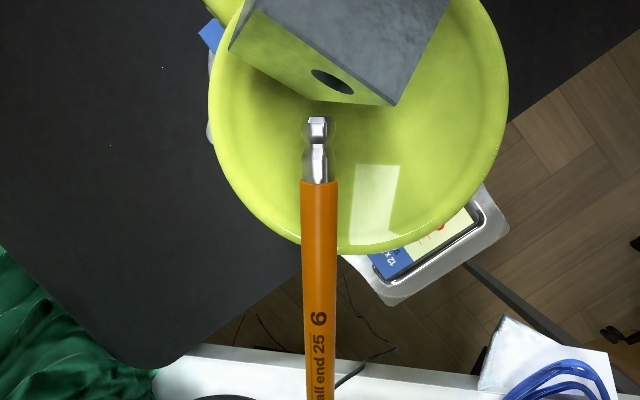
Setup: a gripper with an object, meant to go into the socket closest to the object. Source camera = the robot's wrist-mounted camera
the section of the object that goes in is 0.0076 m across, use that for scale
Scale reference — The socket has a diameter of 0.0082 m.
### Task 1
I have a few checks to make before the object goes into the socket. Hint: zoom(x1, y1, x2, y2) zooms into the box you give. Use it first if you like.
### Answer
zoom(150, 40, 380, 270)
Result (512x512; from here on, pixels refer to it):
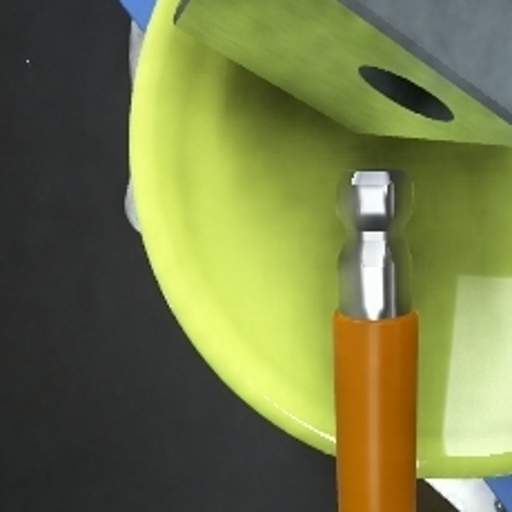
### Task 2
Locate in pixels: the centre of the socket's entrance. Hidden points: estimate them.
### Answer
(406, 95)
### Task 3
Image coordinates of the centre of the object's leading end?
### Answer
(374, 169)
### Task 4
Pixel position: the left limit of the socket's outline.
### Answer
(358, 69)
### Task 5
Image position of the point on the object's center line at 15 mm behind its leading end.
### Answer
(375, 347)
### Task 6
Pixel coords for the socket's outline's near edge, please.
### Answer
(412, 81)
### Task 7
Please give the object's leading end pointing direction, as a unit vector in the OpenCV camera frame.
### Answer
[0.00, -0.94, -0.33]
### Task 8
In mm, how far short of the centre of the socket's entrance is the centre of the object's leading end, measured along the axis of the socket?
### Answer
5.9 mm
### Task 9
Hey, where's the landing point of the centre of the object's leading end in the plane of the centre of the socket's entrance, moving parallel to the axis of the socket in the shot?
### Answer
(406, 97)
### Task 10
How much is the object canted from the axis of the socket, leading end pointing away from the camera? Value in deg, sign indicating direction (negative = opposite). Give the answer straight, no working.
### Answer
-7
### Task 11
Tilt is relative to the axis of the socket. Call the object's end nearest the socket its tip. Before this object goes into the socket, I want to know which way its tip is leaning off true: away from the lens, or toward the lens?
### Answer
Toward the lens
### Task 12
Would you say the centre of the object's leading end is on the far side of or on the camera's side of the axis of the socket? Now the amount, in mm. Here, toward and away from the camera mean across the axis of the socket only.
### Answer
0.5 mm to the far side
